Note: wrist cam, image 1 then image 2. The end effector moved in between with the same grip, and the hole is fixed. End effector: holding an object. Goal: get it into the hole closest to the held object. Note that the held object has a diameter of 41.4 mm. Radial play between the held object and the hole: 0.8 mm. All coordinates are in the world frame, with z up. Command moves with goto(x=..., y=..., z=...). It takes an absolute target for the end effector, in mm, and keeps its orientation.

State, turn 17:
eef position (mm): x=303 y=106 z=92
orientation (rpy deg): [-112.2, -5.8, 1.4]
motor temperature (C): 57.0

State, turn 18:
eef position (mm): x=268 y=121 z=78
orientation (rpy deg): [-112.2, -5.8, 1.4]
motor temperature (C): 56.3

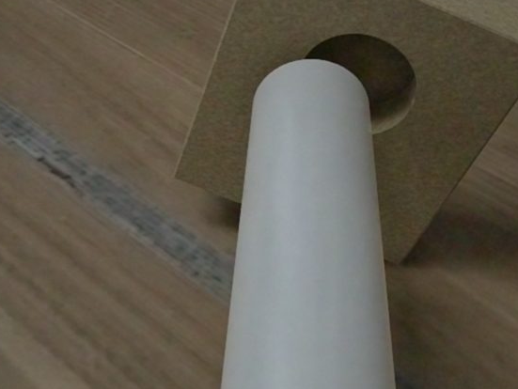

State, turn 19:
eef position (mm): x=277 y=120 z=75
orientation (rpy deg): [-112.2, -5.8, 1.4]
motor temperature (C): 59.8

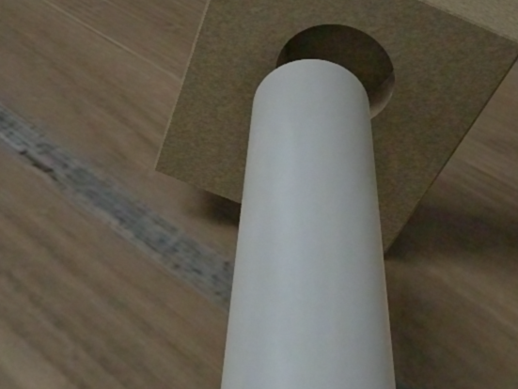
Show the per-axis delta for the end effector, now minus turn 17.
x=-26 y=14 z=-17
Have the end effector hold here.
goto(x=277, y=120, z=75)
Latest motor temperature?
59.8 C
